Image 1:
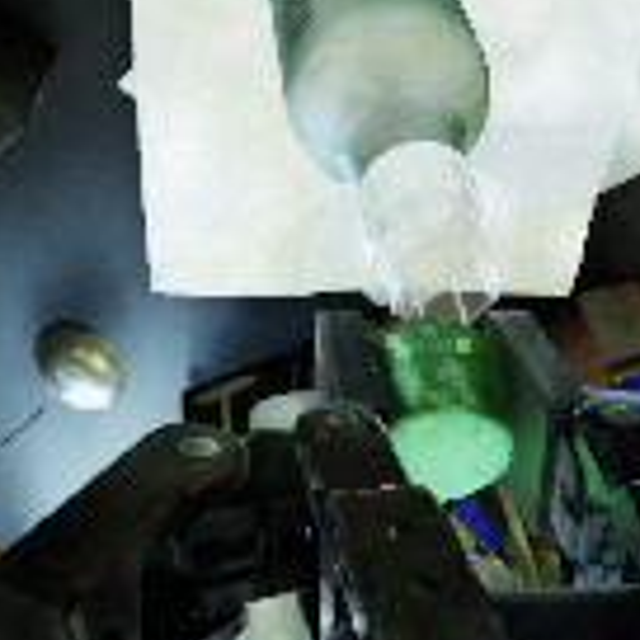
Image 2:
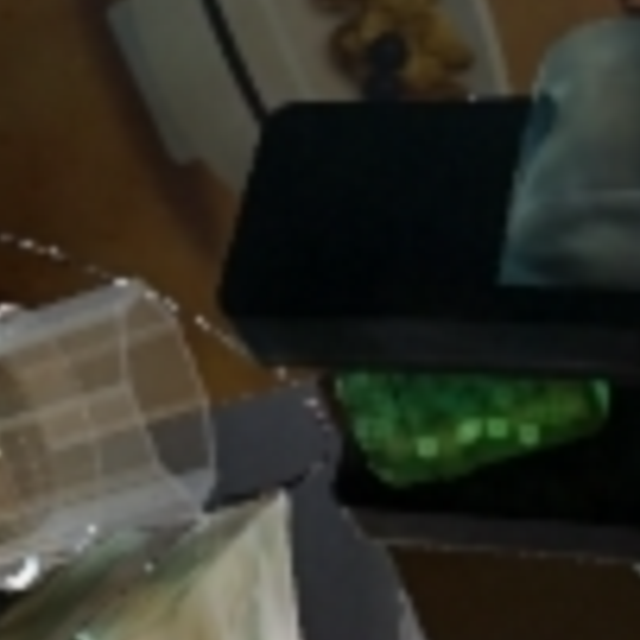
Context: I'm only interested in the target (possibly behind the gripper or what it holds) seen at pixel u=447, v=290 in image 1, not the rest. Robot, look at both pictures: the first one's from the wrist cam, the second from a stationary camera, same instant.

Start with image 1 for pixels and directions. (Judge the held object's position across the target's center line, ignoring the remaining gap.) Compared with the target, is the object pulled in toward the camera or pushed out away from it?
Pushed out
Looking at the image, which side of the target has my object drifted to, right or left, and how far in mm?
Left, 8 mm
